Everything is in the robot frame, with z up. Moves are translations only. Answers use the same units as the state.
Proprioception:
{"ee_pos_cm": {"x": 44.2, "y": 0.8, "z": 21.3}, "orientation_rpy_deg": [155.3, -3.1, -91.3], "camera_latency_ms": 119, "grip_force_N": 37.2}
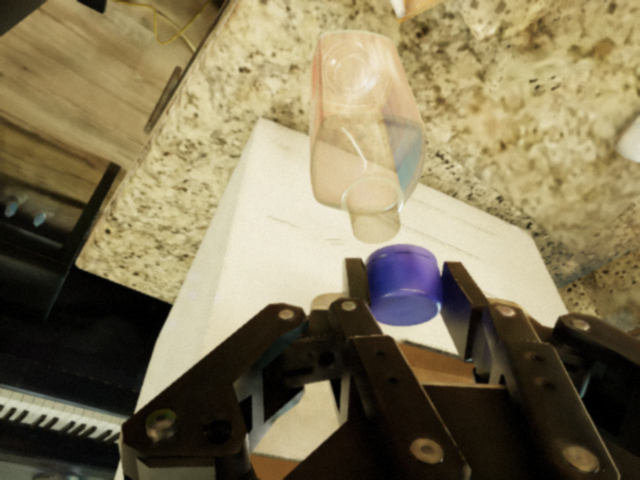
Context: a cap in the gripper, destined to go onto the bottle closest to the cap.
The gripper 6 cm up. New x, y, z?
{"x": 44.2, "y": 0.8, "z": 27.3}
